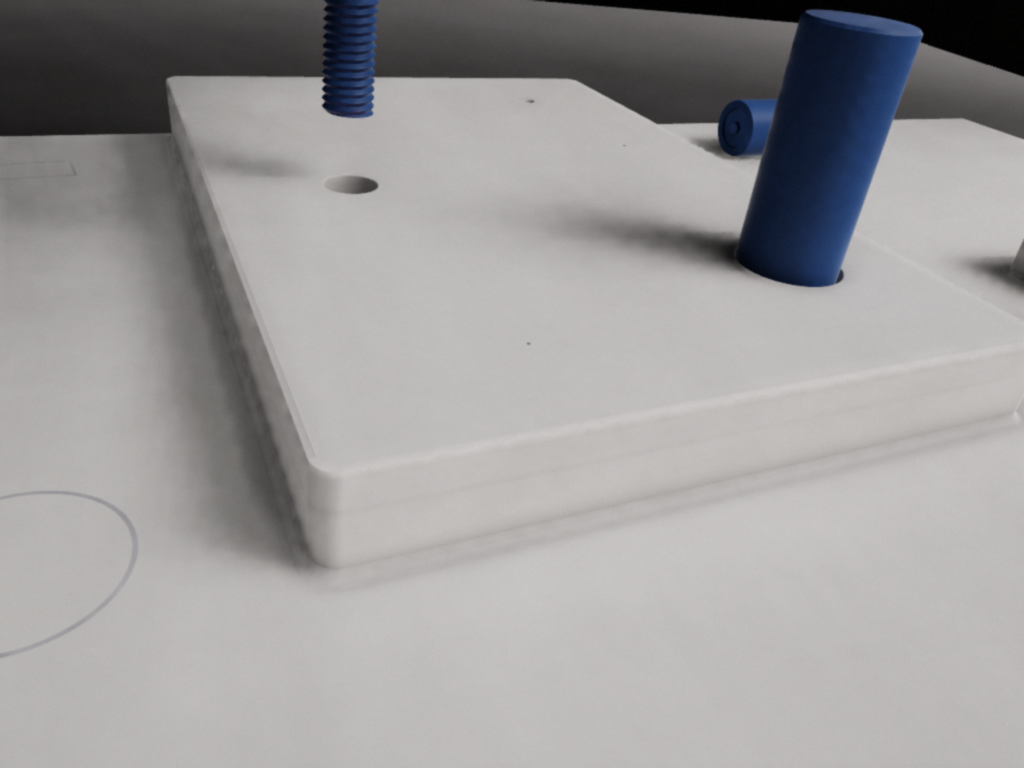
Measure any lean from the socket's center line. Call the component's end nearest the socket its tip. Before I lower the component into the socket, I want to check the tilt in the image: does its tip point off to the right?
No
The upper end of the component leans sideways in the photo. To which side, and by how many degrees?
Right, 2°
